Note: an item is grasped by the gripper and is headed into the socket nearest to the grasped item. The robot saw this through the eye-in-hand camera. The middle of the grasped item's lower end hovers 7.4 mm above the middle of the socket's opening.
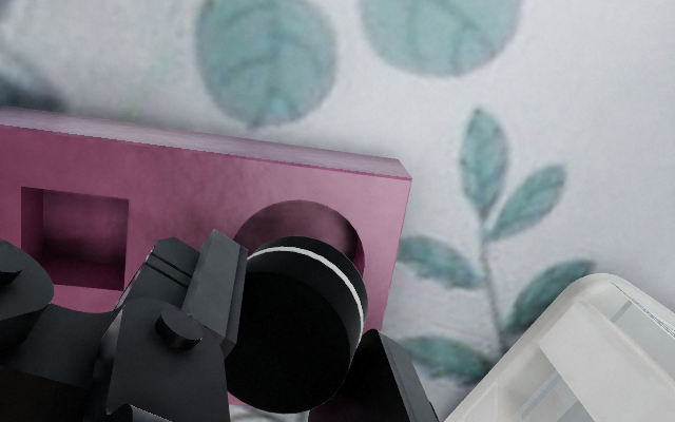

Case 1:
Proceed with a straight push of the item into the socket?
No. Tilt the item's tail end 19° right, pivoting on its leading end. Shift the item 1.0 mm left and 3.4 mm toward the camera. Then push it straight in.
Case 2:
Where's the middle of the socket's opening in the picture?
(297, 264)
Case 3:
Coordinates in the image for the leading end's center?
(304, 294)
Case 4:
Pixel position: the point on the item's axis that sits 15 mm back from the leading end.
(281, 331)
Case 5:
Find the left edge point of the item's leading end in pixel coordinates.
(242, 291)
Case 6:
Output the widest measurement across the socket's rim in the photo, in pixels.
137 px
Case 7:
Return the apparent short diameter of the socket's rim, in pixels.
124 px
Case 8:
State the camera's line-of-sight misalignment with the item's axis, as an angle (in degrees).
31°
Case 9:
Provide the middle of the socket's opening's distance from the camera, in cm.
13.3 cm
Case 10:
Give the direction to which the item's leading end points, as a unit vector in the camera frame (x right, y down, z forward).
[0.23, -0.32, 0.92]
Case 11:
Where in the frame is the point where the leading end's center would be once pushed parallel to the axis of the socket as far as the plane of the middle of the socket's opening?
(303, 279)
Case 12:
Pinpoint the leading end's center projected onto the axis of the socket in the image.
(298, 280)
